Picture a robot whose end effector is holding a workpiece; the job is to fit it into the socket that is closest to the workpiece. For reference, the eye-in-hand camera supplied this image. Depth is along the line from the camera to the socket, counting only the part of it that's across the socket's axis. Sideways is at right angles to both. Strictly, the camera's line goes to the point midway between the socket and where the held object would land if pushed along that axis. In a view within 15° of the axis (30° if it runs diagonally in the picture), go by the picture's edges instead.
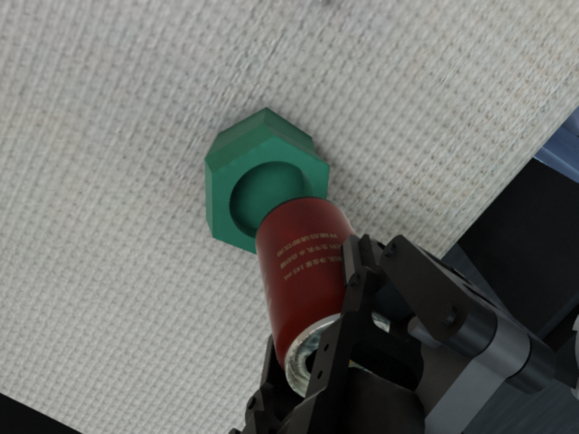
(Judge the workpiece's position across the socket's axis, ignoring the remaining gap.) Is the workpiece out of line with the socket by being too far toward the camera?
No

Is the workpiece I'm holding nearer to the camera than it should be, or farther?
It's farther than it should be.

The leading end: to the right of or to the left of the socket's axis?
Right

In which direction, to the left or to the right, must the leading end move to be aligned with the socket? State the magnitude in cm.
Left, 0.3 cm

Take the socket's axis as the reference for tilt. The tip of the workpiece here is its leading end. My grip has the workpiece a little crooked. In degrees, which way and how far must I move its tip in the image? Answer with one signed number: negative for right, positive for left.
9°

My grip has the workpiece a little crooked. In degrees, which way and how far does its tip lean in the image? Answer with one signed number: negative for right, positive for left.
-9°

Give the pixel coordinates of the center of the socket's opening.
[272, 201]

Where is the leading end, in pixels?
[302, 237]

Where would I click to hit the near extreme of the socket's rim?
[249, 169]

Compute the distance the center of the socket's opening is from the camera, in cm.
29.0 cm

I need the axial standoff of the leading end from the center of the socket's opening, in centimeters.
4.6 cm

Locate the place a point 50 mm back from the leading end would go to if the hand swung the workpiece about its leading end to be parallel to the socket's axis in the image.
[340, 291]

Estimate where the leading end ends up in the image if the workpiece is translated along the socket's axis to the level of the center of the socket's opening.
[277, 201]
